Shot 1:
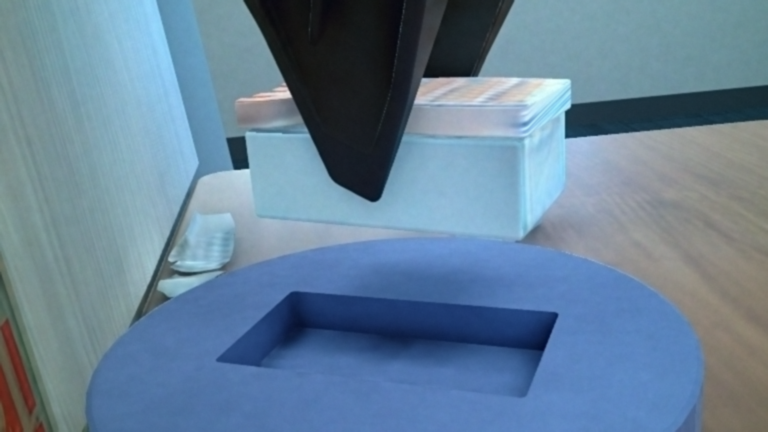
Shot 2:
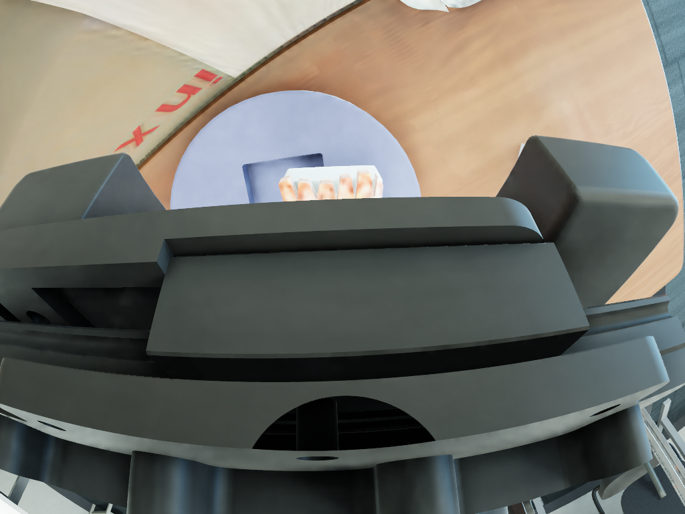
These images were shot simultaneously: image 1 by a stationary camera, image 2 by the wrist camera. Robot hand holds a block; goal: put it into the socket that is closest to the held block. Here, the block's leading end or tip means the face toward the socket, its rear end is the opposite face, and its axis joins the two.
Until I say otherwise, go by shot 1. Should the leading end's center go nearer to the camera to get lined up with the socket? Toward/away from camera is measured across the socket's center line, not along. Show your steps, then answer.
Shot 1: leading end at (410, 205), socket at (390, 336)
Shot 2: leading end at (334, 239), socket at (292, 225)
Let g be the gap along the axis, d the offset away from shot 1's camera, and s the offset to the right in shot 1
s ≈ 7.1 mm
In shot 1 it looks 31.2 mm out along the axis: 0.9 g + 0.44 d - 0.01 s = 31.2
In shot 2 it looks 2.1 mm out along the axis: 0.39 g - 0.62 d + 0.68 s = 2.1
Solving: g = 24.9 mm, d = 20.1 mm
Final answer: yes
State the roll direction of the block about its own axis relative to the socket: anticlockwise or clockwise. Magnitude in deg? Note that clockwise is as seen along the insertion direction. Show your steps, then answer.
Across its leading end, its midline runs from (292, 196) to (546, 215)
Matched to the socket, that would run from (287, 199) to (549, 211)
So it's rolled about 5° clockwise
Final answer: clockwise, 5°
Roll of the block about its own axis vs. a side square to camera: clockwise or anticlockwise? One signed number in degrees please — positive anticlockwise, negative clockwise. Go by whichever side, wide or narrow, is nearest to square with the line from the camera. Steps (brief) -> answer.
Across its leading end, its midline runs from (292, 196) to (546, 215)
Square to the camera, that would run from (273, 214) to (549, 195)
So it's rolled about 25° clockwise
Final answer: -25
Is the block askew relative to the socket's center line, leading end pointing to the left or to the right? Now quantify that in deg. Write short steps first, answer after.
Leading end at (410, 205)
10 mm back along its center line: (408, 165)
If it were straight, that would be at (408, 165)
The difference has a component of 0.2 px to the right
At about 4.17 px/mm, that's 0.2 / 4.17 = 0.0 mm
Its rear end leans asin(0.0 / 10) = 0° that way
Final answer: 0°
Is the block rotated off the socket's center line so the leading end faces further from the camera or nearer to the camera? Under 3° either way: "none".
none
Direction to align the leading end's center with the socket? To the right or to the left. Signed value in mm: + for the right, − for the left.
-7.1
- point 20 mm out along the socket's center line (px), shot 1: (384, 255)
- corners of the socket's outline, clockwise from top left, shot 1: (213, 361), (292, 290), (559, 312), (525, 398)
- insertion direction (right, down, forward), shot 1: [0.08, 0.95, 0.31]
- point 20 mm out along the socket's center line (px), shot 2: (289, 241)
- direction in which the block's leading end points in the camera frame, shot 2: [-0.04, -0.46, 0.89]
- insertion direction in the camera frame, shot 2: [-0.04, -0.46, 0.89]
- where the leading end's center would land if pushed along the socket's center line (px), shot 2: (333, 219)
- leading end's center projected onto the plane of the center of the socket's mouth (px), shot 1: (417, 299)
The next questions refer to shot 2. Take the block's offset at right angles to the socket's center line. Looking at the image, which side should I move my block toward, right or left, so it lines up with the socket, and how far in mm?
Left, 20.4 mm
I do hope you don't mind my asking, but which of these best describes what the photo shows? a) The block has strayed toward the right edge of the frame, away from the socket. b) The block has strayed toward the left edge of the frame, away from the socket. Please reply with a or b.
a
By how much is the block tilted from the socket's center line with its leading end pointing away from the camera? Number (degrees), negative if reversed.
0
